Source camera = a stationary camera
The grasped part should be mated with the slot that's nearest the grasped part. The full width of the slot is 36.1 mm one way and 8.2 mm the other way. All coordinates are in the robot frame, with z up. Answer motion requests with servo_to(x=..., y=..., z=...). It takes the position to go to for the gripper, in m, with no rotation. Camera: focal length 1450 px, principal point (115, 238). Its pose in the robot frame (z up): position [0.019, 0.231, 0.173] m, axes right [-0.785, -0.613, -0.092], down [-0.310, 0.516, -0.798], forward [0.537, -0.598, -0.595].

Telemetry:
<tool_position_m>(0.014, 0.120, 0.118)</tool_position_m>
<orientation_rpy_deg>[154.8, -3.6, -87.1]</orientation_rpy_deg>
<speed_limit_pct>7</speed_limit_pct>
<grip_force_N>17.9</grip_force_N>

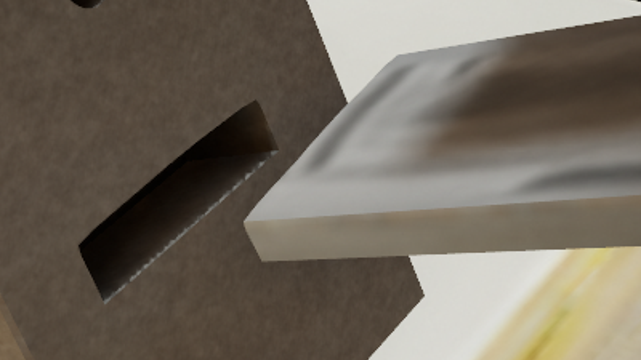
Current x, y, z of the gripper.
(0.014, 0.120, 0.118)
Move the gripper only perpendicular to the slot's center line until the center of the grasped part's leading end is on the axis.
servo_to(x=0.013, y=0.120, z=0.115)
